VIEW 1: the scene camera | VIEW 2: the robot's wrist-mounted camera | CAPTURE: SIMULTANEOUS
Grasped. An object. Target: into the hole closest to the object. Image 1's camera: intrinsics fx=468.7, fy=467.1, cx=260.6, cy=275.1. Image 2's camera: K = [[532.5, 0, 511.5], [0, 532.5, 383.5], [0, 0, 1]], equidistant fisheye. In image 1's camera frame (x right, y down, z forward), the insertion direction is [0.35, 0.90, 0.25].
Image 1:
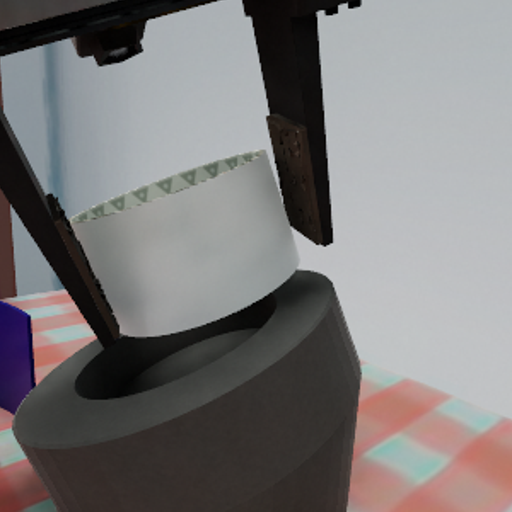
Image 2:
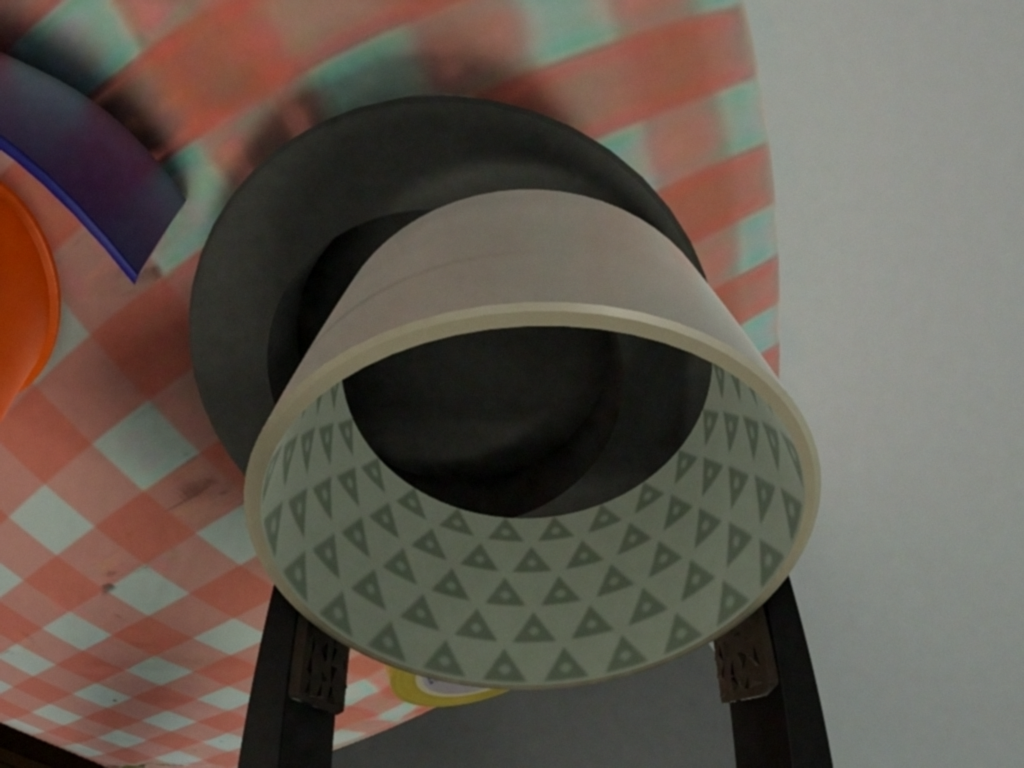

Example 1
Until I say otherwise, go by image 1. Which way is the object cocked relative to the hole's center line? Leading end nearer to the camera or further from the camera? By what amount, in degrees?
further, 4 deg
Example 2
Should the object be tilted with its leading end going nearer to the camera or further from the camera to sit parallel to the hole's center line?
nearer
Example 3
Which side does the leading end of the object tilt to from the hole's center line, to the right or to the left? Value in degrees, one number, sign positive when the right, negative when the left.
-1
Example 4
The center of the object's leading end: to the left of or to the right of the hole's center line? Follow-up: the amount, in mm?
right, 19.0 mm
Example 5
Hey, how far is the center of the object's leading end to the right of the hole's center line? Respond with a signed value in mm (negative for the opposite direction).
19.0
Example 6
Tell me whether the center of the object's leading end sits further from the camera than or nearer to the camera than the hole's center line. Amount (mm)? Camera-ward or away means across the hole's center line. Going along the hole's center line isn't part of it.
further, 9.6 mm
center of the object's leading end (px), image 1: [207, 285]
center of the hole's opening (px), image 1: [177, 336]
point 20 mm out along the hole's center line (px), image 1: [157, 290]
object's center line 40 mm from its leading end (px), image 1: [171, 194]
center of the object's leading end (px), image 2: [528, 391]
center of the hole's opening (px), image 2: [439, 393]
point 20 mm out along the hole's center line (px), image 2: [426, 445]
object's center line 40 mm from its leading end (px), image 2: [535, 552]
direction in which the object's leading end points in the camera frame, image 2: [0.00, -0.56, 0.83]
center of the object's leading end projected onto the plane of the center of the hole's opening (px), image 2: [527, 363]
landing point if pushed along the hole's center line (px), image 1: [218, 310]
